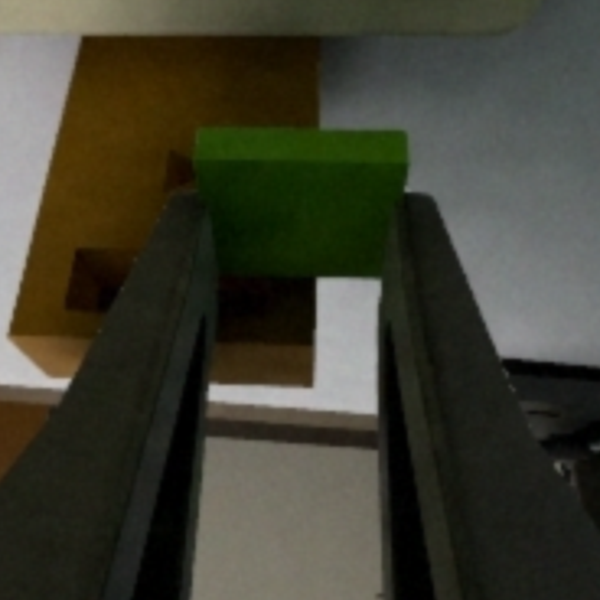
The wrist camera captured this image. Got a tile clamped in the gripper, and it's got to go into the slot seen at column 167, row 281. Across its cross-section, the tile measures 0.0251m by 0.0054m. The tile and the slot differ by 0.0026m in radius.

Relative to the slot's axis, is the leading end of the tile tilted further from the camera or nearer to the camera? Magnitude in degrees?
nearer, 7°
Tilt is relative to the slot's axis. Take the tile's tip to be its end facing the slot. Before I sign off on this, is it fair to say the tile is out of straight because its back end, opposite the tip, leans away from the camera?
Yes
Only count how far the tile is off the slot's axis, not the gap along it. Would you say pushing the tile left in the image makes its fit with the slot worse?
No
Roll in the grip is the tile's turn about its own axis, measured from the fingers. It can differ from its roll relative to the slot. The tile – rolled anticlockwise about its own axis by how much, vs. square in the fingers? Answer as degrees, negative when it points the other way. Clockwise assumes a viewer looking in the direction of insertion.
1
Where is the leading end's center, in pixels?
(298, 262)
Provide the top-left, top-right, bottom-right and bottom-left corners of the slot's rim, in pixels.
(76, 248), (268, 252), (265, 317), (62, 310)
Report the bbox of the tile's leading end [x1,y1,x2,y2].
[211, 245, 386, 280]
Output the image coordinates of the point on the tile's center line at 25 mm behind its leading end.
(301, 144)
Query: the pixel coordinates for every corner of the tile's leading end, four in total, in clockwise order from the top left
(214, 245), (384, 249), (386, 280), (211, 275)
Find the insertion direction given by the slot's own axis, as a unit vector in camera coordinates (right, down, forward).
[0.05, 0.50, 0.87]
